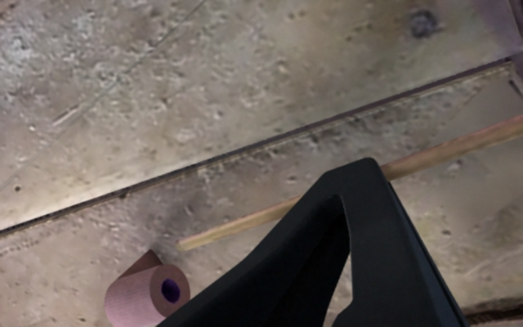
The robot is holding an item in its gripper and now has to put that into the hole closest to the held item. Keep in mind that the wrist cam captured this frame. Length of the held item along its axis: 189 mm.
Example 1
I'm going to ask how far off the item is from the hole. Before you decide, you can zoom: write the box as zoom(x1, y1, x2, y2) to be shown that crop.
zoom(90, 147, 270, 327)
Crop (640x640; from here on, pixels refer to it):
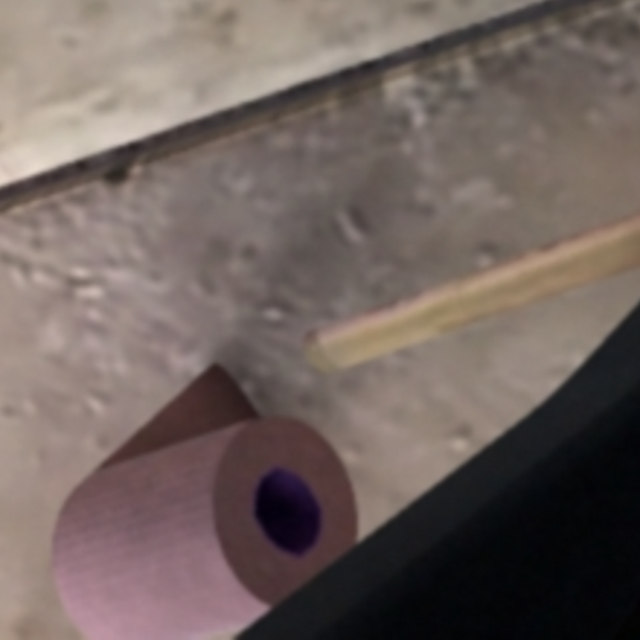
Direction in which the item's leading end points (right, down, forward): [-0.78, 0.33, 0.53]
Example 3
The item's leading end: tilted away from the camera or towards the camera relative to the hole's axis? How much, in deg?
0°
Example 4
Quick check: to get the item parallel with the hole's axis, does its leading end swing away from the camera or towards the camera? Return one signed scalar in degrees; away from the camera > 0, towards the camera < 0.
0
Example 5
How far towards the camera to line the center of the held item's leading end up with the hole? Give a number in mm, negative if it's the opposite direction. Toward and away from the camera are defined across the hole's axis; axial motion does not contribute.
8
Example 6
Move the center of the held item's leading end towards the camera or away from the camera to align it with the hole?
Towards
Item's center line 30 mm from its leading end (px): (584, 258)
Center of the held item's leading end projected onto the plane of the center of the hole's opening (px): (311, 354)
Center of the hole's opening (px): (288, 511)
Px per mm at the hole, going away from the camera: 8.9
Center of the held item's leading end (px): (320, 351)
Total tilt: 0°
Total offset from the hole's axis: 14 mm
